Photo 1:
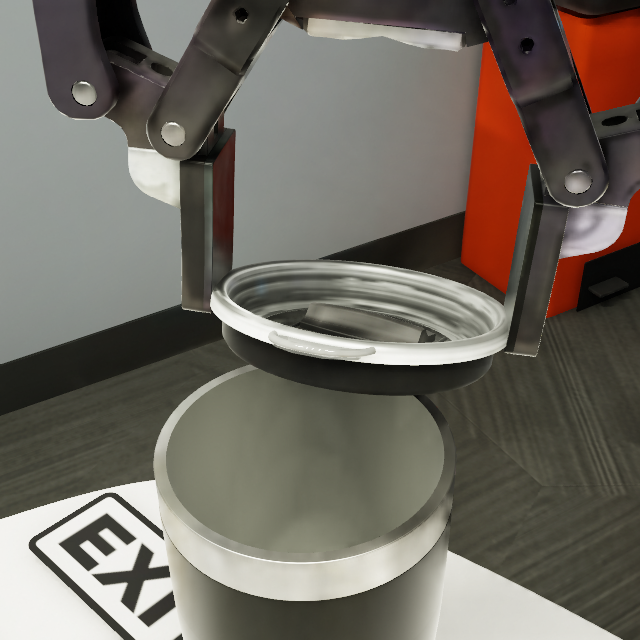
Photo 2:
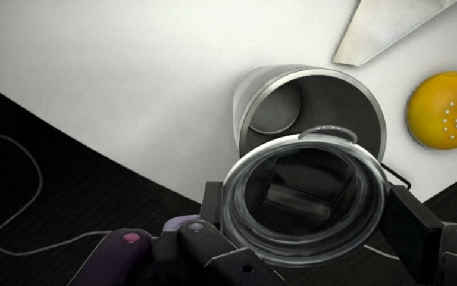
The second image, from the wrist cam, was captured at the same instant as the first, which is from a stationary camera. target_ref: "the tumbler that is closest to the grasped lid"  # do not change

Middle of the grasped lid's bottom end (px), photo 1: [356, 345]
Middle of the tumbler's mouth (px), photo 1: [305, 446]
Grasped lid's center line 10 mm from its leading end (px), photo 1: [361, 305]
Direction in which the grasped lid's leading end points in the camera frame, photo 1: [-0.10, 0.95, 0.29]
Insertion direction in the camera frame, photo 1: [0.01, 0.82, 0.57]
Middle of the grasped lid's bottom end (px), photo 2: [299, 192]
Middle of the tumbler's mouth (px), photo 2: [313, 144]
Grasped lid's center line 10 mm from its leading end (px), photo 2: [302, 207]
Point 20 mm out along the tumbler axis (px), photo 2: [325, 156]
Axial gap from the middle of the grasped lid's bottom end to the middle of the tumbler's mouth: 1.79 cm
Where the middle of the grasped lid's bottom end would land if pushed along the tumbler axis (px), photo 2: [291, 178]
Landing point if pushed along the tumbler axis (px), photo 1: [355, 403]
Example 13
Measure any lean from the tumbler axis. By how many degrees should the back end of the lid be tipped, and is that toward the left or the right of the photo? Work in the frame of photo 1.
6.3°, toward the left.
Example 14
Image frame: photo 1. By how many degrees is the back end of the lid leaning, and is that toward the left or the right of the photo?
6.3°, toward the right.
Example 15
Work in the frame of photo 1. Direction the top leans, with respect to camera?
Away from the camera.
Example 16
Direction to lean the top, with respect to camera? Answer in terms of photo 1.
Toward the camera.
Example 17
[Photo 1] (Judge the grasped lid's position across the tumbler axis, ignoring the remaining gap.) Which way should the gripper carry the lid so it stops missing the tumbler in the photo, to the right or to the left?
It should carry it to the left.
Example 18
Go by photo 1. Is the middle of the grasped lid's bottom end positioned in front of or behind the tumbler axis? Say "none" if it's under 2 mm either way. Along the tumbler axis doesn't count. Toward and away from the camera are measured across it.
Behind
